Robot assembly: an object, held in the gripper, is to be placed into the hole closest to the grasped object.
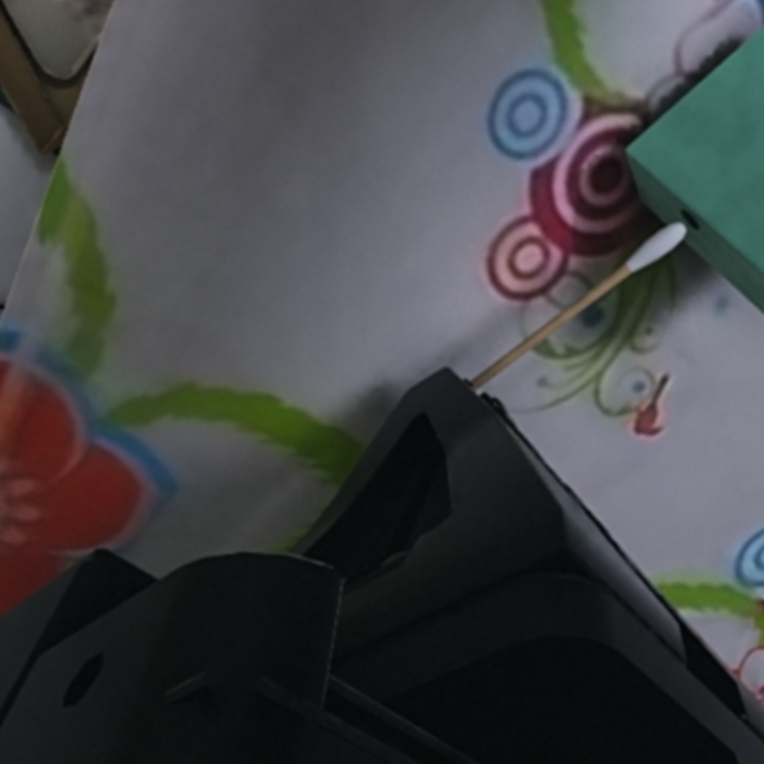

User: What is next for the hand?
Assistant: Tilt the object's tail end 3° toward the bottom of the picture and 4° toward the viewer, pivoting on its leading end. Move the object 0.56 cm away from the viewer. Then guide it straight in.
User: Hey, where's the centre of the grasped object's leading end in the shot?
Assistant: x=684, y=225
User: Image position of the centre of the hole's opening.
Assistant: x=689, y=219
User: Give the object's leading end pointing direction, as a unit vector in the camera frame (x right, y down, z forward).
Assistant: [0.78, -0.58, -0.24]
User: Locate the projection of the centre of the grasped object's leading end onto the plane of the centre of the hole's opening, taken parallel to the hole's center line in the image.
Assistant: x=697, y=214
